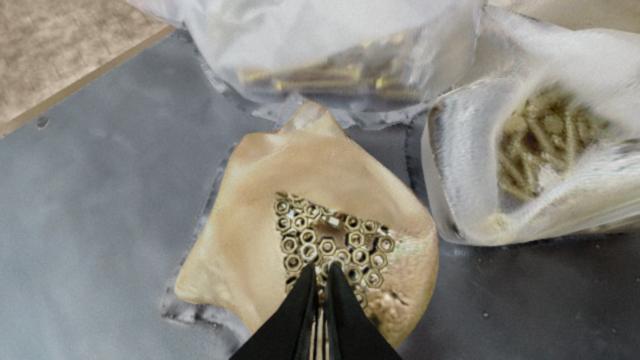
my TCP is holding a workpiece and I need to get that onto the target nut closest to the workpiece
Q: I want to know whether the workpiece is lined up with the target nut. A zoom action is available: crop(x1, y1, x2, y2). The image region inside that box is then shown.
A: crop(280, 250, 380, 350)
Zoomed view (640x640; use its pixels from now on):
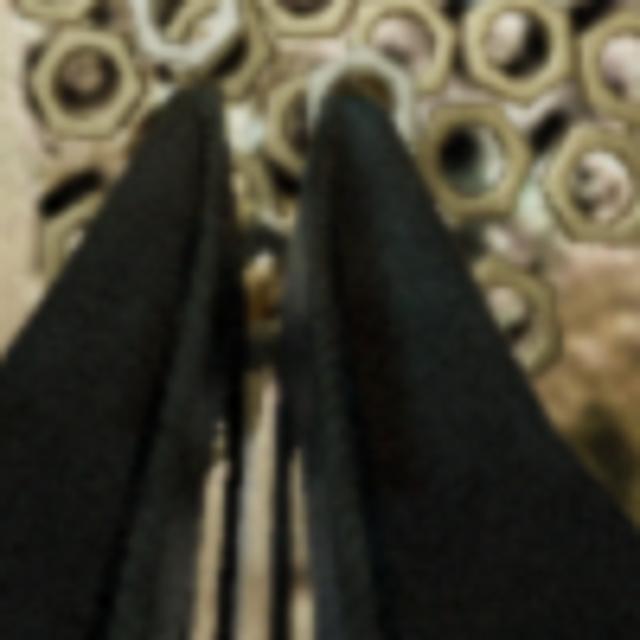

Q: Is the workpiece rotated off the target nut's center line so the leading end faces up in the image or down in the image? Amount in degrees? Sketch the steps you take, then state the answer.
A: Leading end at (258, 279)
10 mm back along its center line: (255, 326)
If it were straight, that would be at (254, 293)
The difference has a component of 33.5 px down in the image
At about 18.99 px/mm, that's 33.5 / 18.99 = 1.8 mm
Its back end leans asin(1.8 / 10) = 10° that way, so its leading end points up in the image
Answer: Up, 10°

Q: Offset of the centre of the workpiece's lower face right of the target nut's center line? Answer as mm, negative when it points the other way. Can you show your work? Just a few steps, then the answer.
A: Leading end at (258, 279), target nut at (225, 207)
Gap along the axis ≈ 11.2 mm
Pushed straight on, it lands at (261, 266)
Its miss has a component of 37.0 px right
Scale that way ≈ 13.85 px/mm
Offset = 37.0 / 13.85 = 2.7 mm
Answer: 2.7

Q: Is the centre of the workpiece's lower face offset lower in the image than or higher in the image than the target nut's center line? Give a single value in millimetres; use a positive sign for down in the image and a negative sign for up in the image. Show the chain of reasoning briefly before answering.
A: Leading end at (258, 279), target nut at (225, 207)
Gap along the axis ≈ 11.2 mm
Pushed straight on, it lands at (261, 266)
Its miss has a component of 58.9 px down in the image
Scale that way ≈ 15.17 px/mm
Offset = 58.9 / 15.17 = 3.9 mm
Answer: 3.9
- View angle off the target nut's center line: 3°
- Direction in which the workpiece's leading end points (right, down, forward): [0.01, 0.19, 0.98]
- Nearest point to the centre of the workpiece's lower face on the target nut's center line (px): (217, 214)
